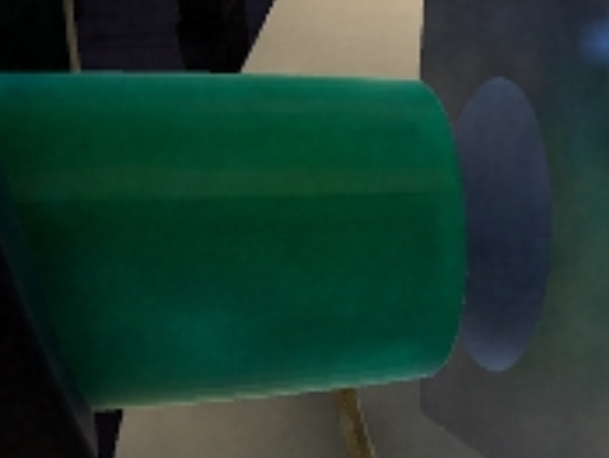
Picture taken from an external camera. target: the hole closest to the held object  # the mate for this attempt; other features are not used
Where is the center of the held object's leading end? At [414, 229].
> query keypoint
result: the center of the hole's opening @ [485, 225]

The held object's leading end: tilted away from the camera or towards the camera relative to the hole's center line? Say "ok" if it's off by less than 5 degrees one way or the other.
ok
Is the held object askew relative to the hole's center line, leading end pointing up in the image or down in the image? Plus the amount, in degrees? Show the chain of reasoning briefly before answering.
Leading end at [414, 229]
30 mm back along its center line: [134, 239]
If it were straight, that would be at [134, 221]
The difference has a component of 17.5 px down in the image
At about 10.52 px/mm, that's 17.5 / 10.52 = 1.7 mm
Its tail end leans asin(1.7 / 30) = 3° that way, so its leading end points up in the image
Answer: Up, 3 degrees
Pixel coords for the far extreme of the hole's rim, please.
[439, 225]
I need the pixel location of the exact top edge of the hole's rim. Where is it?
[488, 79]
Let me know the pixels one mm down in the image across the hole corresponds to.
9.0
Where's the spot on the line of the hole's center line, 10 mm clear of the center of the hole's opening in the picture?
[399, 223]
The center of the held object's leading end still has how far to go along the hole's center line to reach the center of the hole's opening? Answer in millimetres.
8.1 mm
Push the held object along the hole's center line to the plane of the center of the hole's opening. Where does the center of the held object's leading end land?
[483, 230]
